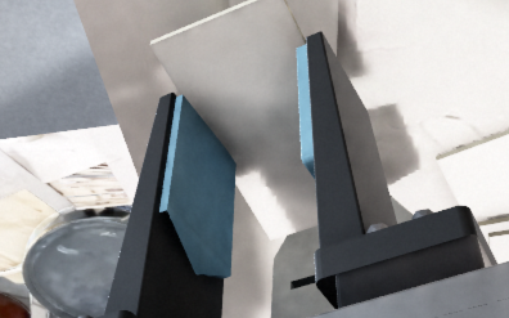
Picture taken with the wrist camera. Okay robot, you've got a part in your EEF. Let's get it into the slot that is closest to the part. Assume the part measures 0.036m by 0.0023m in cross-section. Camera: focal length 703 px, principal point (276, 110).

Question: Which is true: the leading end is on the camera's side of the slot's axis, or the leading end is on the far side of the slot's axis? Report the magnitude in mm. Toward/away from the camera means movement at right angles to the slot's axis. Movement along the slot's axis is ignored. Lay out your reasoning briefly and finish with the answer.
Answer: Leading end at (325, 220), slot at (344, 270)
Gap along the axis ≈ 25.3 mm
Pushed straight in, it lands at (356, 275)
Its miss has a component of 9.9 px towards the camera
Scale that way ≈ 2.29 px/mm
Offset = 9.9 / 2.29 = 4.3 mm
Answer: camera's side, 4.3 mm
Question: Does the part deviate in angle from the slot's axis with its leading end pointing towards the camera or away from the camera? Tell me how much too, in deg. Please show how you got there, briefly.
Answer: If it were straight, the part would be seen about 50° from end-on
It's seen about 52° from end-on
Its rear end leans 52 - 50 = 2° away from the camera, so its leading end points towards the camera
Answer: towards, 2°
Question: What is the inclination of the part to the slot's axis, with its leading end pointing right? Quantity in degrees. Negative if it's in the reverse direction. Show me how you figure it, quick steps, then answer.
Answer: Leading end at (325, 220)
50 mm back along its center line: (252, 87)
If it were straight, that would be at (253, 89)
The difference has a component of 0.0 px right
At about 3.84 px/mm, that's 0.0 / 3.84 = 0.0 mm
Its rear end leans asin(0.0 / 50) = 0° that way
Answer: 0
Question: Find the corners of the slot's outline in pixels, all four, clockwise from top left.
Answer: (290, 281), (399, 251), (400, 259), (290, 289)
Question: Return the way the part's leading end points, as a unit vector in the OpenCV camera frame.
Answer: [0.42, 0.77, 0.48]
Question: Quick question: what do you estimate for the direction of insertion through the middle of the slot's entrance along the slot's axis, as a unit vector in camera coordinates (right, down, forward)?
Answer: [0.41, 0.76, 0.51]
